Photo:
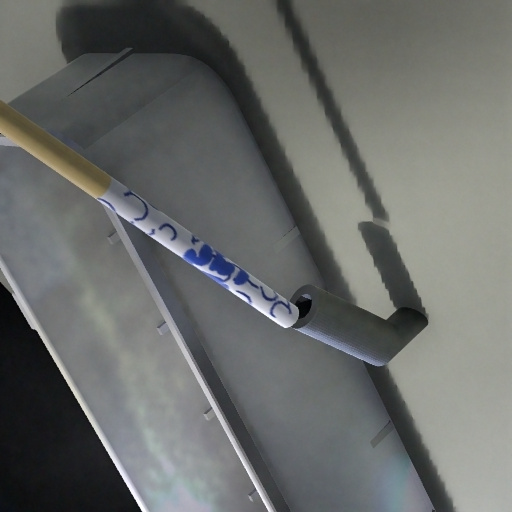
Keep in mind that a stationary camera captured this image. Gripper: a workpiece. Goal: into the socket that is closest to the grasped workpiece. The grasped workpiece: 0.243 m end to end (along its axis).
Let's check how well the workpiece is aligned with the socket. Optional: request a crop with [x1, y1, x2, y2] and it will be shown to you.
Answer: [220, 250, 350, 380]
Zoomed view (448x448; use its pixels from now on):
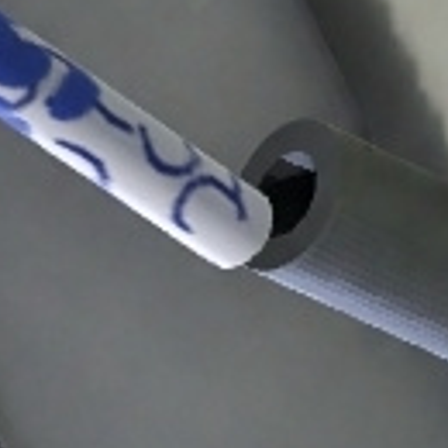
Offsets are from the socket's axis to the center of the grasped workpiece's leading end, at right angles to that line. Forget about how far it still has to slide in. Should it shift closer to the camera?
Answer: No
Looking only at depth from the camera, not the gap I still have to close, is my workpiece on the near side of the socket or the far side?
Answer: It's on the near side.
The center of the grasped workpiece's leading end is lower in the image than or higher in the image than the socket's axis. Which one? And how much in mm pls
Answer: 4.5 mm lower
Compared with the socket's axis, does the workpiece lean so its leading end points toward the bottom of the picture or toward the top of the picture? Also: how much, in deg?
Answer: 8° down
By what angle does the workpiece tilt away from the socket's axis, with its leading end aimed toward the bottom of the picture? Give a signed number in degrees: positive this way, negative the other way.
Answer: 8
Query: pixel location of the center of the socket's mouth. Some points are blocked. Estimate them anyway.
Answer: [285, 194]
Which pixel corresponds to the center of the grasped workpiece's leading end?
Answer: [247, 235]
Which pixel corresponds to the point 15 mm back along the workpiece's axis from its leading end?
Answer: [125, 151]
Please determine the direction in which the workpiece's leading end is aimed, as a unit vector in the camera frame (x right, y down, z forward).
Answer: [0.68, 0.48, 0.55]
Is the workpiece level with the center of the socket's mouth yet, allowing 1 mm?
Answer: No
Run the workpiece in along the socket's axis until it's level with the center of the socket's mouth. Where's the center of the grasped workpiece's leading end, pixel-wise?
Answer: [305, 262]
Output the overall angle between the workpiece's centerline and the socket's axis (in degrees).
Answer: 8
